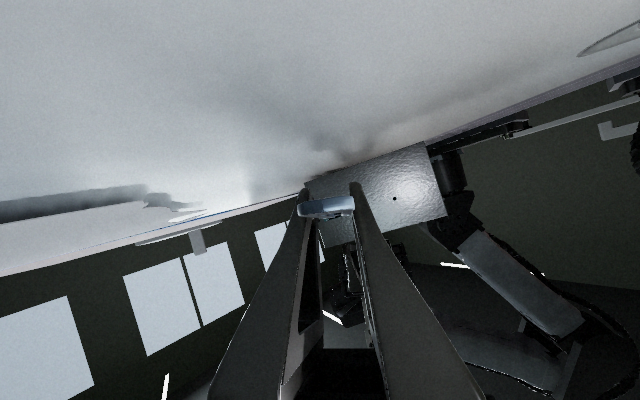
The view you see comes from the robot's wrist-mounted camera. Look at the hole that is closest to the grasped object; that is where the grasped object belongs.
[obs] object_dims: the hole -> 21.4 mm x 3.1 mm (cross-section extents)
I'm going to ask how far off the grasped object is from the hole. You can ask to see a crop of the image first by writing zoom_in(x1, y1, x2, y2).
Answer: zoom_in(300, 160, 400, 260)
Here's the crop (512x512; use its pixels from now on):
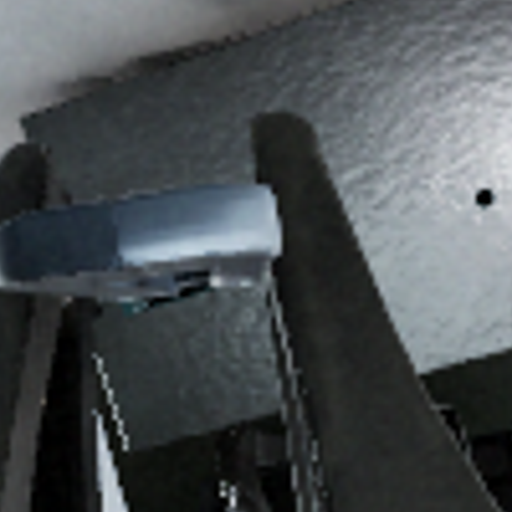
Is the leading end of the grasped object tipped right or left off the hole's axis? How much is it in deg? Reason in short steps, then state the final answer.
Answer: Leading end at [205, 280]
50 mm back along its center line: [185, 269]
If it were straight, that would be at [167, 337]
The difference has a component of 16.9 px right
At about 7.71 px/mm, that's 16.9 / 7.71 = 2.2 mm
Its back end leans asin(2.2 / 50) = 3° that way, so its leading end points left
Answer: 3° left
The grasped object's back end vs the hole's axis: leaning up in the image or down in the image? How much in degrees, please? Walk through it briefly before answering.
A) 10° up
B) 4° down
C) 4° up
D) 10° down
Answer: Leading end at [205, 280]
50 mm back along its center line: [185, 269]
If it were straight, that would be at [167, 337]
The difference has a component of 67.8 px up in the image
At about 7.67 px/mm, that's 67.8 / 7.67 = 8.8 mm
Its back end leans asin(8.8 / 50) = 10° that way, so its leading end points down in the image
Answer: A
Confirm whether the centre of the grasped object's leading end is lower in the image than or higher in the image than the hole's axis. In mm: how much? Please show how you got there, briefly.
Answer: Leading end at [205, 280], hole at [181, 289]
Gap along the axis ≈ 22.3 mm
Pushed straight in, it lands at [216, 264]
Its miss has a component of 26.5 px up in the image
Scale that way ≈ 4.94 px/mm
Offset = 26.5 / 4.94 = 5.4 mm
Answer: 5.4 mm higher
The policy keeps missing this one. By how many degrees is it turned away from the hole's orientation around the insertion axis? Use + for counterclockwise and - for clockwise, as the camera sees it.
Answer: -9°
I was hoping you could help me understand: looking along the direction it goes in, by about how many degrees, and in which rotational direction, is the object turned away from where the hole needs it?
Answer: 9° clockwise
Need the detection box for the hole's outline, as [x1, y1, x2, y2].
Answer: [129, 267, 234, 312]
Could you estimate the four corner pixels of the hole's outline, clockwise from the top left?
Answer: [129, 297], [230, 267], [234, 281], [134, 312]
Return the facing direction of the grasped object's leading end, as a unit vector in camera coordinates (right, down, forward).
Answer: [0.15, 0.10, 0.98]
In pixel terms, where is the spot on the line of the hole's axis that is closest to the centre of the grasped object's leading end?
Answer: [166, 309]
